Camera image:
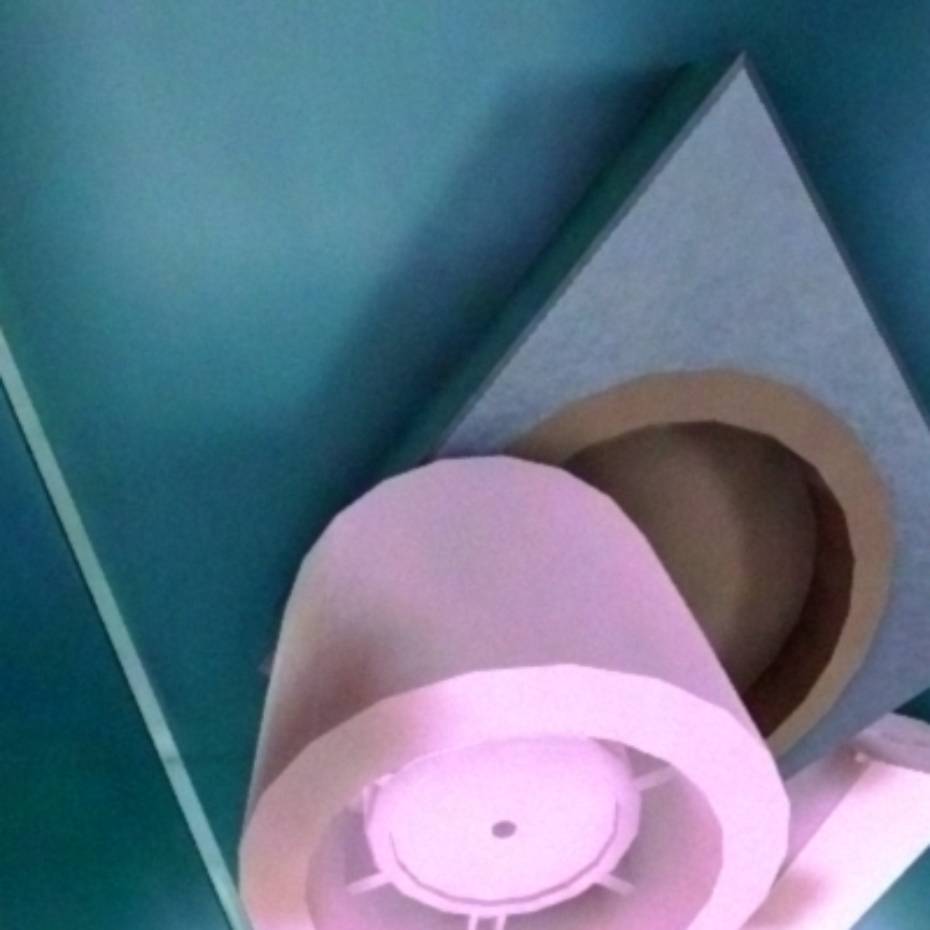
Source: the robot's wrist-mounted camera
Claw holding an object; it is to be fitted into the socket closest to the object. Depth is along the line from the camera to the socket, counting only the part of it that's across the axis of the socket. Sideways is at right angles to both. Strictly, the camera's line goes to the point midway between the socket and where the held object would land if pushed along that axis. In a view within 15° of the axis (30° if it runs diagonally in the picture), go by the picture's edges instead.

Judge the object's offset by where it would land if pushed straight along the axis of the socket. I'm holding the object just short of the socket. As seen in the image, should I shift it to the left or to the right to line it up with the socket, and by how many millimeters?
To the right, 25.9 mm
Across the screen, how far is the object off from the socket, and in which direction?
25.9 mm to the left
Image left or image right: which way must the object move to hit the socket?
Image right
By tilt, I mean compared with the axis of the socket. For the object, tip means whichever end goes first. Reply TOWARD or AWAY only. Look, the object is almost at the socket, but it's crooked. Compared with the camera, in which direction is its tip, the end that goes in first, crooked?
TOWARD
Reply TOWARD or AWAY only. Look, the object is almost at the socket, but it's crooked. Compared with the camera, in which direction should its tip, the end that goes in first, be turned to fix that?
AWAY
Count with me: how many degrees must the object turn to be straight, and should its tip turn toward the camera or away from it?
3 degrees, away from the camera.
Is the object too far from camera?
No
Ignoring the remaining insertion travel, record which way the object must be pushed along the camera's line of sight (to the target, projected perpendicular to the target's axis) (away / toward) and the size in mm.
Away, 10.1 mm
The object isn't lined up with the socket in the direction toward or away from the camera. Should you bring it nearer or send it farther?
Farther
